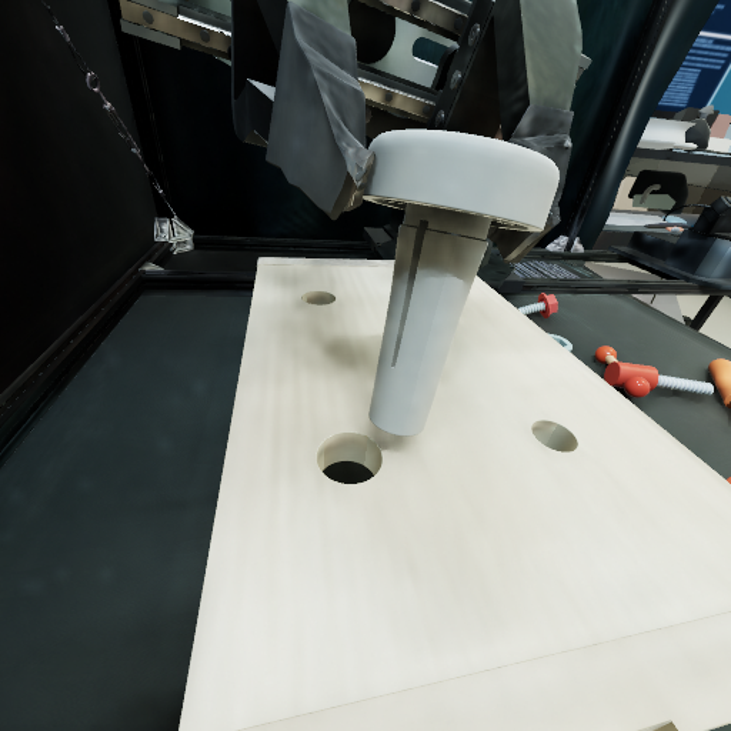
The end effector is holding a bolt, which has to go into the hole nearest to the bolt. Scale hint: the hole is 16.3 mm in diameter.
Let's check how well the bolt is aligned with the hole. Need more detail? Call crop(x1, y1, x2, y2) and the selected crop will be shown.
crop(200, 150, 620, 570)
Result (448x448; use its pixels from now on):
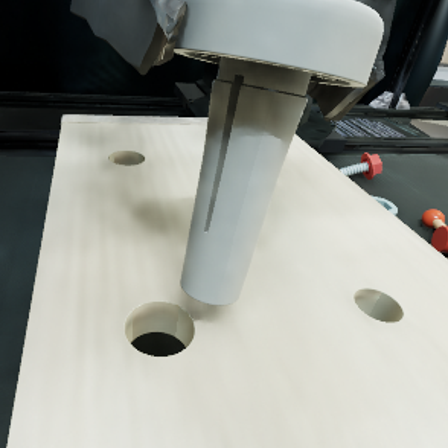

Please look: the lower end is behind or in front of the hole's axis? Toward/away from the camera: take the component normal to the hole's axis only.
behind

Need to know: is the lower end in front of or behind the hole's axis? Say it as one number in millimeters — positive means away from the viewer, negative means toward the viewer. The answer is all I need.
4.2

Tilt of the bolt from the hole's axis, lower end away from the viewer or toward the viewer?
toward

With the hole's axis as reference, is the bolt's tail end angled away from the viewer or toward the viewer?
away

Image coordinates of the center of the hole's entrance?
(159, 326)

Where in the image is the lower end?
(209, 288)

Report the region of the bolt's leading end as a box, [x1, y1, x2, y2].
[179, 272, 239, 306]

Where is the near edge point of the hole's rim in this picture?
(153, 356)

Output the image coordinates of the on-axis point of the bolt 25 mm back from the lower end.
(236, 182)

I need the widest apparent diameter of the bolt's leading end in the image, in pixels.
62

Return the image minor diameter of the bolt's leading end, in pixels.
31

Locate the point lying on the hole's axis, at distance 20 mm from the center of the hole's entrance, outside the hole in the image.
(165, 260)

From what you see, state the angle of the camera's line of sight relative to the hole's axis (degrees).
41

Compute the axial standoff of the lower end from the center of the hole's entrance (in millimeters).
10.2

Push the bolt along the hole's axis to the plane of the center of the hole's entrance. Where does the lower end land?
(204, 319)

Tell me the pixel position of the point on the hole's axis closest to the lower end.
(162, 295)
